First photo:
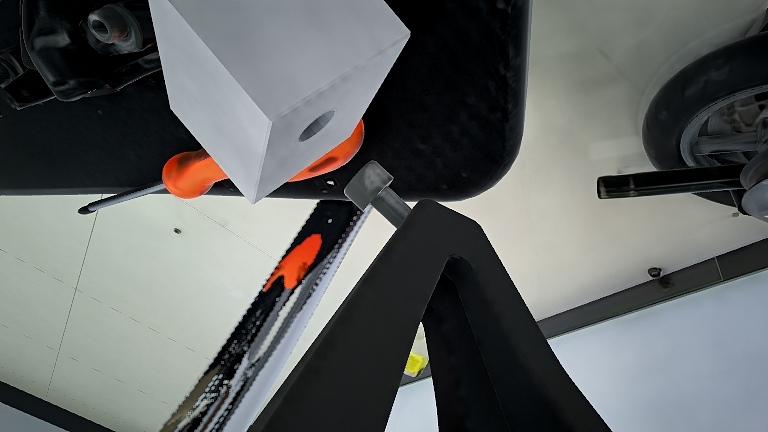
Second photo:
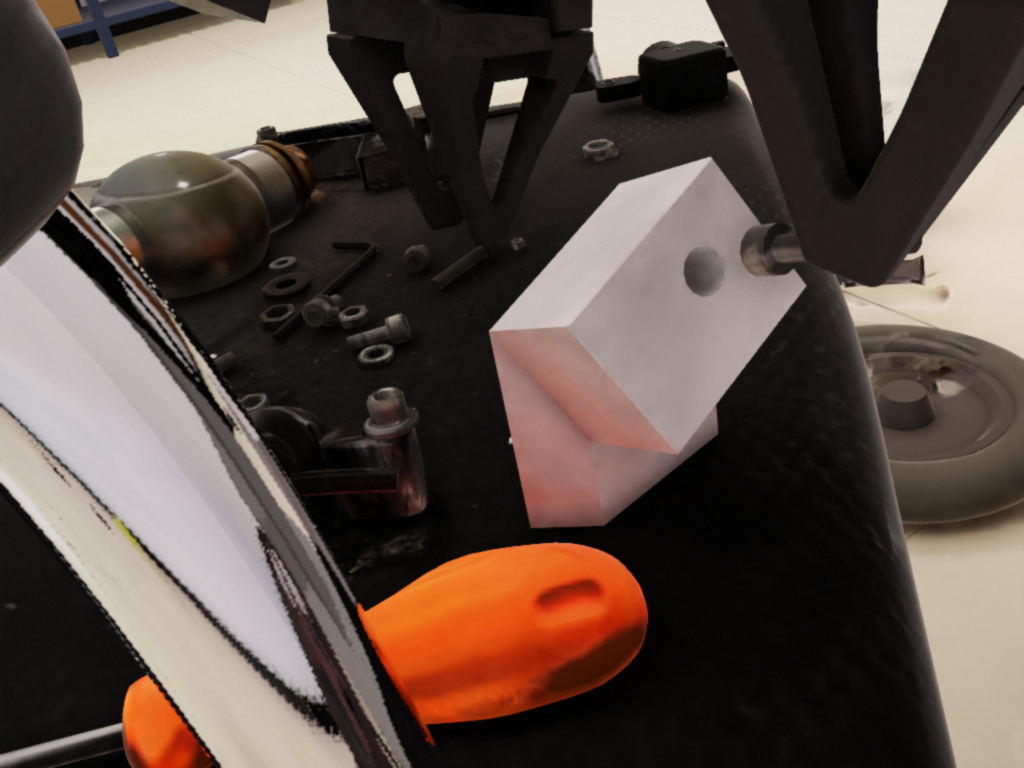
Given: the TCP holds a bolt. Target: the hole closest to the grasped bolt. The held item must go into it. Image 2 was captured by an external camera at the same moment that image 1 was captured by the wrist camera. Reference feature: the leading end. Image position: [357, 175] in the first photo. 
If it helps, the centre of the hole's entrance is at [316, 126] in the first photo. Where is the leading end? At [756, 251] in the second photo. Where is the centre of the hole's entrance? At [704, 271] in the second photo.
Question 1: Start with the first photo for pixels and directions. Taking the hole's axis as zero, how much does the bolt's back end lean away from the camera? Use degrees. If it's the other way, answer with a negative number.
-1
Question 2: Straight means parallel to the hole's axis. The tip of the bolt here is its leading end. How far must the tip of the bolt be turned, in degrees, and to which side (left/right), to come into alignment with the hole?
7 degrees, right
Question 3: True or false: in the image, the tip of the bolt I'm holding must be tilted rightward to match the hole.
True
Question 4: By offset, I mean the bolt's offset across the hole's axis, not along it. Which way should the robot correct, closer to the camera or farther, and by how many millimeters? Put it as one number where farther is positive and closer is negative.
+2.8 mm
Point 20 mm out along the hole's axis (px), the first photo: [375, 195]
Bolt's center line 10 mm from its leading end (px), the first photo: [392, 207]
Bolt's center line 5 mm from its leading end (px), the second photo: [776, 249]
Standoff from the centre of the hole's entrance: 14.4 mm
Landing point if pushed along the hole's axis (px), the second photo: [707, 258]
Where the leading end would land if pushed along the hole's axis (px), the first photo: [314, 124]
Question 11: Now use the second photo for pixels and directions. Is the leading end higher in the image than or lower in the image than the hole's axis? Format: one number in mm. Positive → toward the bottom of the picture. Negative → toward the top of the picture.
-2.5
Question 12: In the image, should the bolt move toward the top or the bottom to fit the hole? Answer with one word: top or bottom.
bottom
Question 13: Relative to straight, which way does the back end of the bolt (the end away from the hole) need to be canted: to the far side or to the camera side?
Camera side
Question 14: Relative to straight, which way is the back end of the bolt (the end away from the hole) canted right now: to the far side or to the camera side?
Far side
